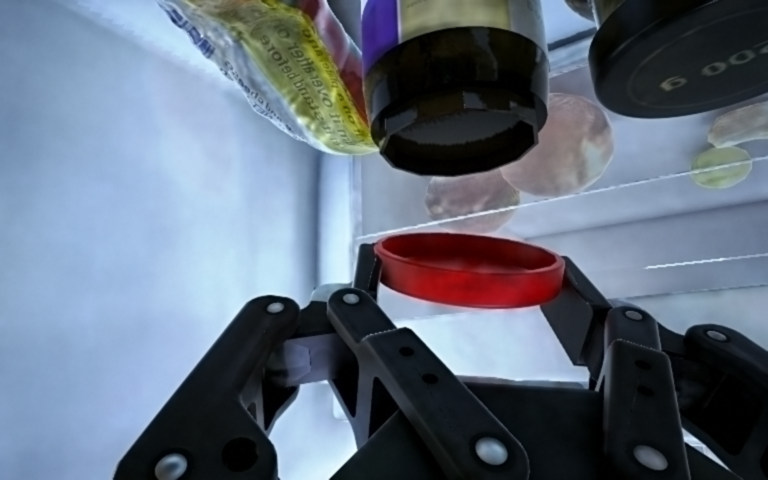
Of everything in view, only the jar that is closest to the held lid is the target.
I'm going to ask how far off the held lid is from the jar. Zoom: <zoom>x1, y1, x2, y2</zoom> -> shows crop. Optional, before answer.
<zoom>340, 0, 650, 310</zoom>
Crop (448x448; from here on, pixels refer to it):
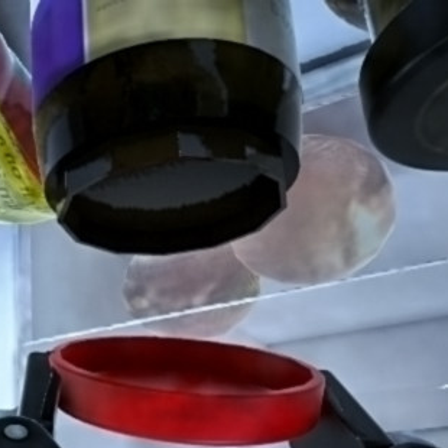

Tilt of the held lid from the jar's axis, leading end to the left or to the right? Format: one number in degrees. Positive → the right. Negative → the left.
9

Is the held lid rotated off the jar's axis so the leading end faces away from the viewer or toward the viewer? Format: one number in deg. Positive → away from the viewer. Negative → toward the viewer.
-24

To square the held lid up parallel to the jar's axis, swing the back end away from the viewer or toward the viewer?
Toward

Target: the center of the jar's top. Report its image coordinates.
(170, 214)

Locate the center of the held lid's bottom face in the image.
(182, 359)

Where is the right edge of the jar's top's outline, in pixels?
(289, 201)

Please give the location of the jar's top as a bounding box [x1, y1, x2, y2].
[59, 157, 287, 255]

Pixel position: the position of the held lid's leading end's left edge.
(51, 348)

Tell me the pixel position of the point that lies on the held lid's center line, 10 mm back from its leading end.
(179, 399)

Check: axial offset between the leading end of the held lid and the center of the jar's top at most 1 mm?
No

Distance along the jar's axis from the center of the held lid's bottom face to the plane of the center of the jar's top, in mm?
38 mm

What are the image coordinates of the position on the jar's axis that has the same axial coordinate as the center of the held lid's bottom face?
(180, 359)

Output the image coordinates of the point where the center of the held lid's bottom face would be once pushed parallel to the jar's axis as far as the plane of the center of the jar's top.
(172, 213)

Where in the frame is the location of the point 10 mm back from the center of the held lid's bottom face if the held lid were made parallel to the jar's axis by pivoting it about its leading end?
(185, 401)
